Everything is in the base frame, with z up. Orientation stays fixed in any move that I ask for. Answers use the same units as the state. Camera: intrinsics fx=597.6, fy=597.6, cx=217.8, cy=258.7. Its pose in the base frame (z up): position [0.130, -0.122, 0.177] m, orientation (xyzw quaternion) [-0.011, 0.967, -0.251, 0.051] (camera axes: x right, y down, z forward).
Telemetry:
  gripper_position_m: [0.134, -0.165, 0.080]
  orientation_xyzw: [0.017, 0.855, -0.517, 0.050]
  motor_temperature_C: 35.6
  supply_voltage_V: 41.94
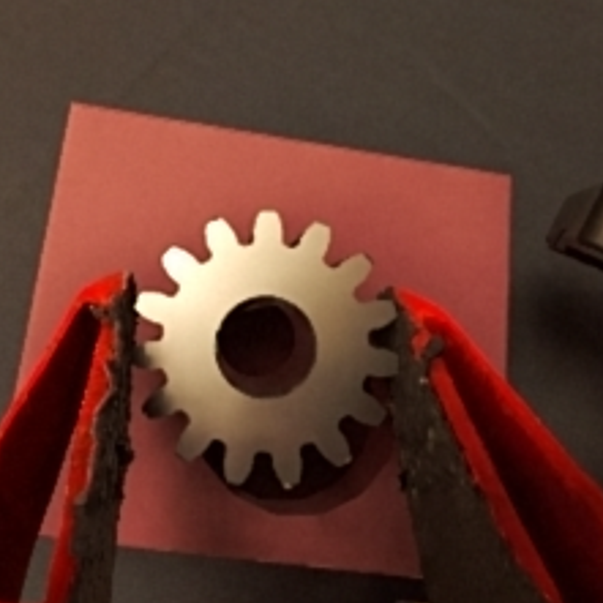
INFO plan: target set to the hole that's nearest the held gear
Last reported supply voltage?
41.94 V

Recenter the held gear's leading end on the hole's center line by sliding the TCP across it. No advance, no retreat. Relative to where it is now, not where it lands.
[-0.010, 0.011, -0.006]
